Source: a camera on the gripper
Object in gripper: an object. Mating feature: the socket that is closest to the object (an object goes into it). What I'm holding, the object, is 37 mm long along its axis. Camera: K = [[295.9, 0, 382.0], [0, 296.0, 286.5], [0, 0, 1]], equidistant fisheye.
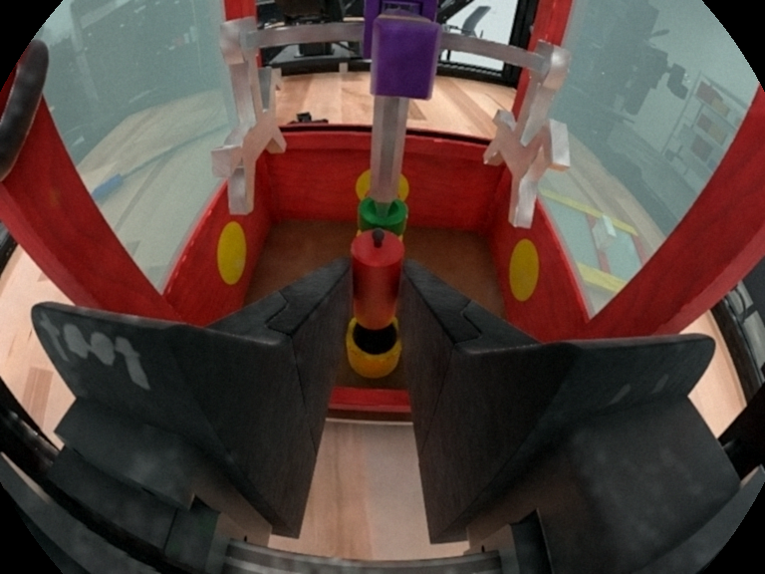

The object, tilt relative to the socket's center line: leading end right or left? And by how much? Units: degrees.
1° right
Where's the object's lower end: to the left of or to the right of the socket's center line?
Left
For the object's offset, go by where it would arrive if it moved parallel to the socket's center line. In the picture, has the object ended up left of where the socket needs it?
Yes
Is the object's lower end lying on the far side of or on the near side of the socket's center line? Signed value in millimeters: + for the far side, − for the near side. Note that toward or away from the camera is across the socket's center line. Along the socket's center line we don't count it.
+6.6
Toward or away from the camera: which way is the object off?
Away from the camera
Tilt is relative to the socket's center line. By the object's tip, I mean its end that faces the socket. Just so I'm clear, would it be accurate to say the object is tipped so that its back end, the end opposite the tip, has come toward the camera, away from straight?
No
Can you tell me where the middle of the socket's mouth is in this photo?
[375, 334]
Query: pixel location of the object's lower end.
[374, 313]
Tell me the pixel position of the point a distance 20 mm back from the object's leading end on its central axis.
[376, 275]
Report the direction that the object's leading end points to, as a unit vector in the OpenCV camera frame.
[-0.05, 0.62, 0.78]
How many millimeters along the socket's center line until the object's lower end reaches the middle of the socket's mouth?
3.2 mm
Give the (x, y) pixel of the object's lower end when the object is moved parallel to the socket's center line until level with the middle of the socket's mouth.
[374, 317]
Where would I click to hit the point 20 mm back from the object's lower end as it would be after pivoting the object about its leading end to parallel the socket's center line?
[376, 277]
